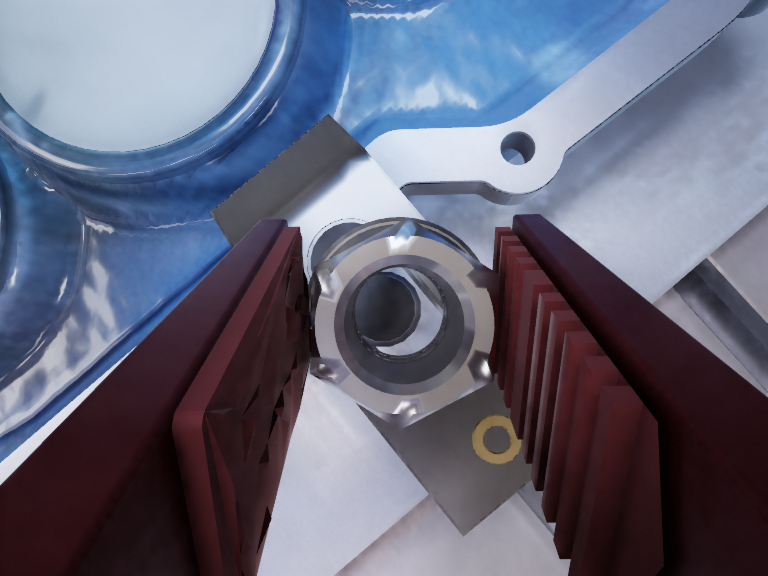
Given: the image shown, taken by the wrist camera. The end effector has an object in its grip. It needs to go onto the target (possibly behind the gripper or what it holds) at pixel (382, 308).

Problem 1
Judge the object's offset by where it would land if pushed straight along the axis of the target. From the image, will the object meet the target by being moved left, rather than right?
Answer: Yes

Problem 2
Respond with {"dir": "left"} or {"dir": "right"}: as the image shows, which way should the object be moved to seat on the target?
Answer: {"dir": "left"}

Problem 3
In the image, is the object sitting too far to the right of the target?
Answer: Yes

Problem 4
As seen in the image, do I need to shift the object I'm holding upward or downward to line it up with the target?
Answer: upward

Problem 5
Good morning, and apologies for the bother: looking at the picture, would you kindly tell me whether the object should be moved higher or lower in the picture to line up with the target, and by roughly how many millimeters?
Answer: Higher, by 1 mm

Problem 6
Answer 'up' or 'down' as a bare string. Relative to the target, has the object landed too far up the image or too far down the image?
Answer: down

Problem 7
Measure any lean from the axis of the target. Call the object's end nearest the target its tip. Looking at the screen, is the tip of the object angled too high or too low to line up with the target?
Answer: Too high

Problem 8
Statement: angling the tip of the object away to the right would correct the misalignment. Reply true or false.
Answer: true

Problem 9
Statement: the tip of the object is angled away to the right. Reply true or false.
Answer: false
